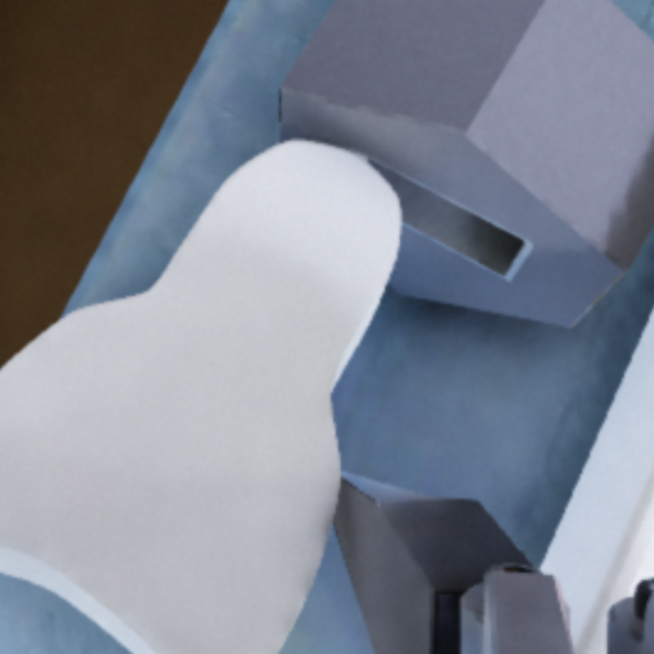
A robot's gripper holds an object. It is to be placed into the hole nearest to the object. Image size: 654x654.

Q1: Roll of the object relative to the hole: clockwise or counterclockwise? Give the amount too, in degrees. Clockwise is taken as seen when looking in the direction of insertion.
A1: counterclockwise, 1 deg
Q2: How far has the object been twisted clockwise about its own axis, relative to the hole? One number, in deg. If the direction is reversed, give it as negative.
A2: -1
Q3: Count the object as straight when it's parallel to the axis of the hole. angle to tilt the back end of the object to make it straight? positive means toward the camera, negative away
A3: -11°
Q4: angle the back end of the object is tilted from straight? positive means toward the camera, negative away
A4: +11°
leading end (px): (345, 179)
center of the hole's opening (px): (432, 215)
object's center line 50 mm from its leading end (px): (186, 426)
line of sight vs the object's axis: 59 deg
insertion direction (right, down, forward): [0.53, -0.83, 0.17]
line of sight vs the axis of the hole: 69 deg
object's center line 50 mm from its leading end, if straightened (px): (184, 441)
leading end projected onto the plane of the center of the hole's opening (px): (354, 165)
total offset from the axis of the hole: 15.1 mm
